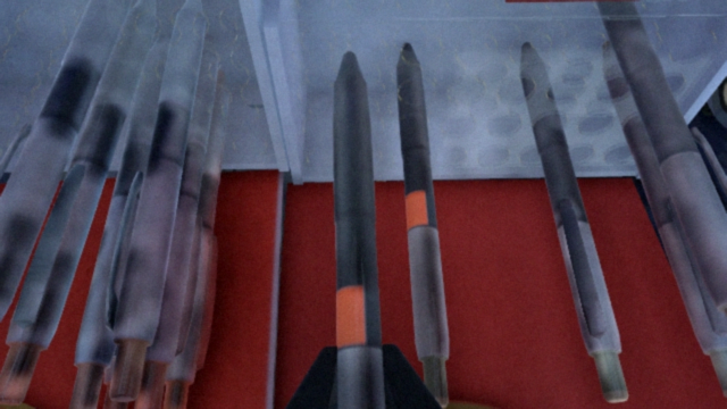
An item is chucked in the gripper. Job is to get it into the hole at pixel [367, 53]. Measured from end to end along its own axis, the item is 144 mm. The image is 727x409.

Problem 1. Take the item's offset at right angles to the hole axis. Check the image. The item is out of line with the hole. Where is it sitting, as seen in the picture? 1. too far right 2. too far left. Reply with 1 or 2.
2

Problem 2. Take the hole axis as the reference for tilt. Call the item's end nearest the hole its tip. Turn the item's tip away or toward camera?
away

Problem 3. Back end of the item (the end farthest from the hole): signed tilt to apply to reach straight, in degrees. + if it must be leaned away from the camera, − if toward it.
-5.4°

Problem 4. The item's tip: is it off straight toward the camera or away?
Toward, by 5.4°.

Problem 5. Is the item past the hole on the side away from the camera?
No

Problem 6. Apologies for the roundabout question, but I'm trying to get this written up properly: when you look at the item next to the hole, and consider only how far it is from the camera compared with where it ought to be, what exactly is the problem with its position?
It's too close to the camera
